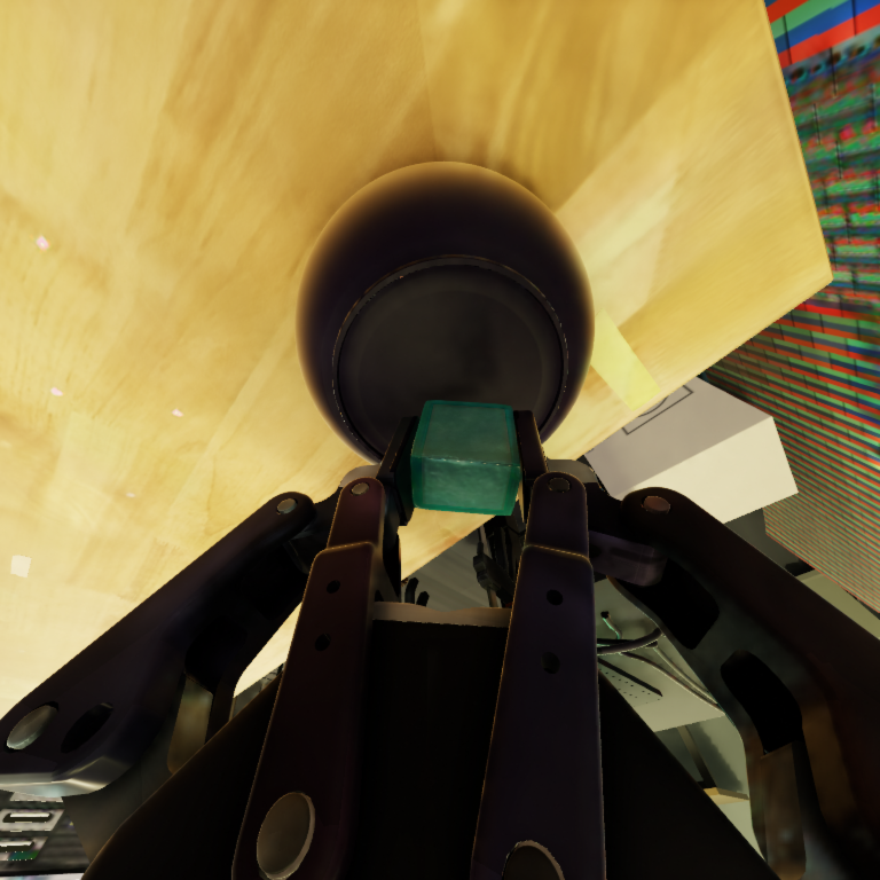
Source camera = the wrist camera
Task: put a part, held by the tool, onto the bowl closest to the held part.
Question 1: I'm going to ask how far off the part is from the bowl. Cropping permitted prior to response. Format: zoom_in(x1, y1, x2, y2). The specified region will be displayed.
zoom_in(270, 140, 740, 610)
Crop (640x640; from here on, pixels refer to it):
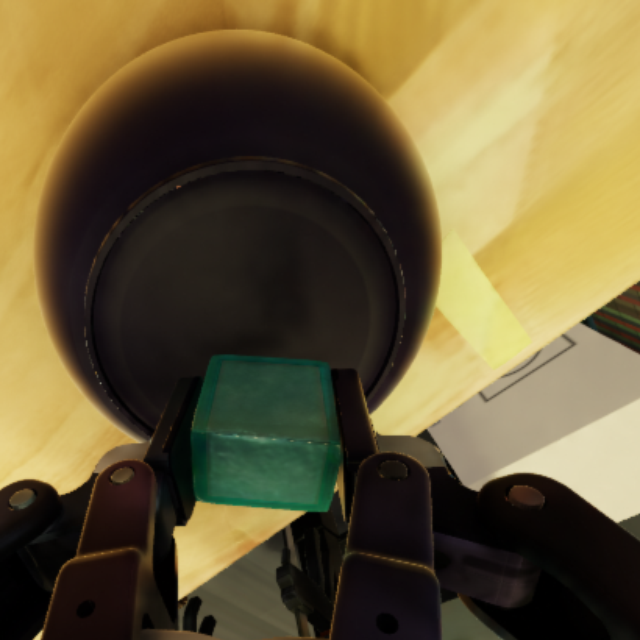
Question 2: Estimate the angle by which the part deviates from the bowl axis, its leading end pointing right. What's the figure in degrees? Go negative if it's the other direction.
+9
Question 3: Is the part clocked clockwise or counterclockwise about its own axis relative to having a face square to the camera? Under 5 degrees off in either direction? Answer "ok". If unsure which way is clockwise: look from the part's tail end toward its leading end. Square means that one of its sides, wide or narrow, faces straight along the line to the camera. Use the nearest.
ok
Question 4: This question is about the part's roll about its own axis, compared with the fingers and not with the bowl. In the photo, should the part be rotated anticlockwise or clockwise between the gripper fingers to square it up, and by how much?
It should be rotated 8° anticlockwise between the fingers.
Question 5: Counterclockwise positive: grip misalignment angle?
-8°
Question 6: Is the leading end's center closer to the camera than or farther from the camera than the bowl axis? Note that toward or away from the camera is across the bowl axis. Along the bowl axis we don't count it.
Farther
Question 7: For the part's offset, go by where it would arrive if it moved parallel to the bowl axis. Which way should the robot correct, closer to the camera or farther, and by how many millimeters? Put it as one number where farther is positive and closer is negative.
-7.0 mm
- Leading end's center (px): (267, 392)
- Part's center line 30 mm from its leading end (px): (264, 462)
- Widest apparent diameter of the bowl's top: 306 px
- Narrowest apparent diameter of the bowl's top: 283 px
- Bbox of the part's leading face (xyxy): [212, 352, 329, 429]
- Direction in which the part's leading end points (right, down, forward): [0.10, -0.58, 0.80]
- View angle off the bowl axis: 26 degrees
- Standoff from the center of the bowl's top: 22.1 mm
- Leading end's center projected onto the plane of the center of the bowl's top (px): (260, 357)
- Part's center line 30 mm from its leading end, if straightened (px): (283, 460)
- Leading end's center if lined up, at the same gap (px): (252, 375)
